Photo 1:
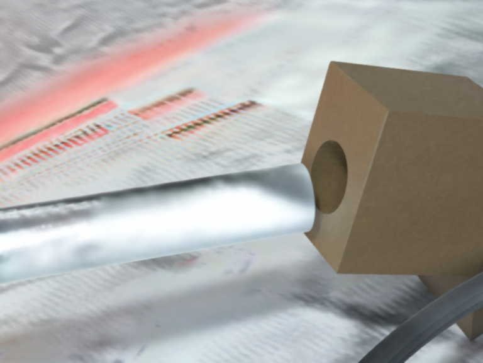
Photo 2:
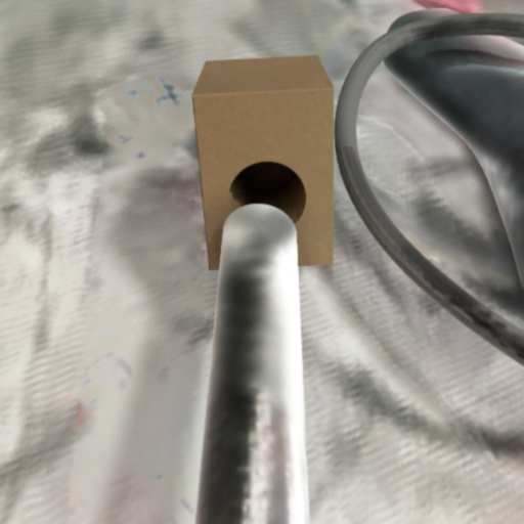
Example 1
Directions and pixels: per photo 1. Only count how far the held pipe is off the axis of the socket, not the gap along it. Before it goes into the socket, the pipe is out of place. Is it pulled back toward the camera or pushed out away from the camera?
Pushed out

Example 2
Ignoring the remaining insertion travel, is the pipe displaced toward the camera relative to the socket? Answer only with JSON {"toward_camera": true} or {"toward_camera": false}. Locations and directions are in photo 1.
{"toward_camera": false}

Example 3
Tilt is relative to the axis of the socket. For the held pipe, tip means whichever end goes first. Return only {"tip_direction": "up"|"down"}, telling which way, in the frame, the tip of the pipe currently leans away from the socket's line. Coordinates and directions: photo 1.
{"tip_direction": "up"}

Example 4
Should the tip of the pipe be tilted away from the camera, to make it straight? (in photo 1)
Yes

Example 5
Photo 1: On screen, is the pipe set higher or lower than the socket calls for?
lower

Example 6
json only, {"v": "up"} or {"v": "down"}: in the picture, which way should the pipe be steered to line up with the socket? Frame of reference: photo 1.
{"v": "up"}

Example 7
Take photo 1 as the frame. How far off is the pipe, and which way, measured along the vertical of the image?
6.5 mm toward the bottom
